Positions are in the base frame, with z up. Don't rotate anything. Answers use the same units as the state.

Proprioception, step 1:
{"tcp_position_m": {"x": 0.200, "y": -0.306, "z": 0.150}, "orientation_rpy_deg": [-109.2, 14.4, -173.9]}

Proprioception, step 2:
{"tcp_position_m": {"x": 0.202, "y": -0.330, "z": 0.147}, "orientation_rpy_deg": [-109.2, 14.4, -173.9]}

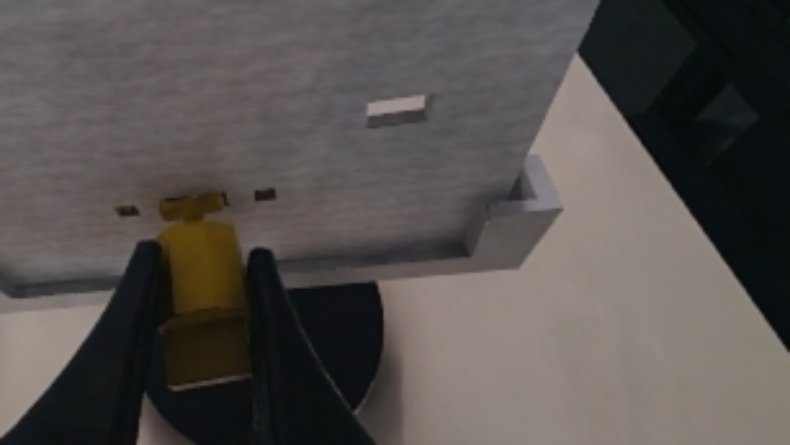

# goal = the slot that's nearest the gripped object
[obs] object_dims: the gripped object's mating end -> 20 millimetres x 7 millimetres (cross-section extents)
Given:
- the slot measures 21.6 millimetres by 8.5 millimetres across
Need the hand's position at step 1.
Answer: {"x": 0.200, "y": -0.306, "z": 0.150}

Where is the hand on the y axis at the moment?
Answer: -0.330 m

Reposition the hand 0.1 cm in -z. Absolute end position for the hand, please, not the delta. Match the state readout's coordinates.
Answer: {"x": 0.202, "y": -0.330, "z": 0.146}

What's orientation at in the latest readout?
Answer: [-109.2, 14.4, -173.9]
